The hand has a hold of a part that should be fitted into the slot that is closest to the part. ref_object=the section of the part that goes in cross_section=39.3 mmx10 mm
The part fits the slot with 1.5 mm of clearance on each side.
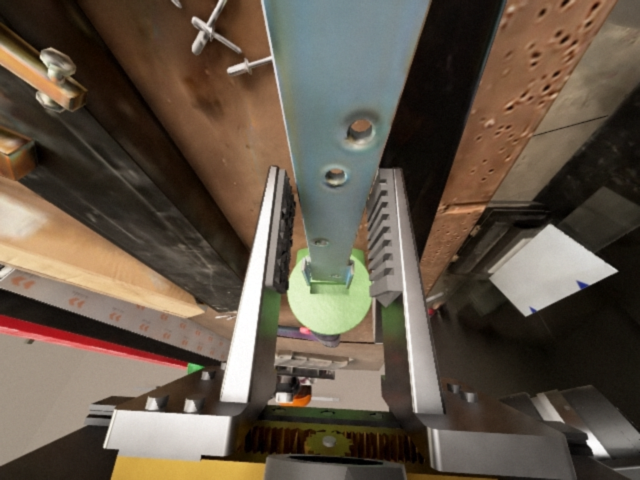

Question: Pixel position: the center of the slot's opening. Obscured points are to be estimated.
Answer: (329, 288)

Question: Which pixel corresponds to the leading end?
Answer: (328, 282)

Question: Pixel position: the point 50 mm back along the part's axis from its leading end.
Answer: (328, 267)

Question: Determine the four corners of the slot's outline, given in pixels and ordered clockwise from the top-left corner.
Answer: (310, 281), (348, 282), (349, 294), (309, 293)

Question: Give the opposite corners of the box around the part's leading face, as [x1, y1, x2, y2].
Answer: [307, 276, 349, 289]

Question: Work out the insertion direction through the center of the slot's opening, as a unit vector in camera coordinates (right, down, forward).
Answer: [0.05, 0.37, 0.93]

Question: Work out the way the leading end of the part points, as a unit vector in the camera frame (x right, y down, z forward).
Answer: [0.03, 0.41, 0.91]

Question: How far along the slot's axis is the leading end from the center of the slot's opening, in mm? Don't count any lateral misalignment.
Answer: Hard to tell when looking along the axis: about 10 to 34 mm. A look from the side would settle it.

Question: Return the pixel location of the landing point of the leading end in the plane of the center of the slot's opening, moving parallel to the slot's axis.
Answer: (329, 288)

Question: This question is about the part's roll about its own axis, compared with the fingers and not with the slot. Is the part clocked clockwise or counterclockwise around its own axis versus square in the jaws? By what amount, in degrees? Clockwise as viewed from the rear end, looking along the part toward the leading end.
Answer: Clockwise, 2.1°

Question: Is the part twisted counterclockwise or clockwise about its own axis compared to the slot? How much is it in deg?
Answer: Clockwise, 2.9°

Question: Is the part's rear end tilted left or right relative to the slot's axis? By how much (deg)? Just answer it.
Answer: Right, 1.1°

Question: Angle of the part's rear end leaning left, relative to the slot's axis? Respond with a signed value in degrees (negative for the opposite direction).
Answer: -1.1

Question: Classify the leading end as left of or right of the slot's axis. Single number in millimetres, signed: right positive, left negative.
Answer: -0.6

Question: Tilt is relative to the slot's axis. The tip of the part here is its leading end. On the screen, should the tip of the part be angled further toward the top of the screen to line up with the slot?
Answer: Yes

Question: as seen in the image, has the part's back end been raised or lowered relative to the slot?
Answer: it's been raised.
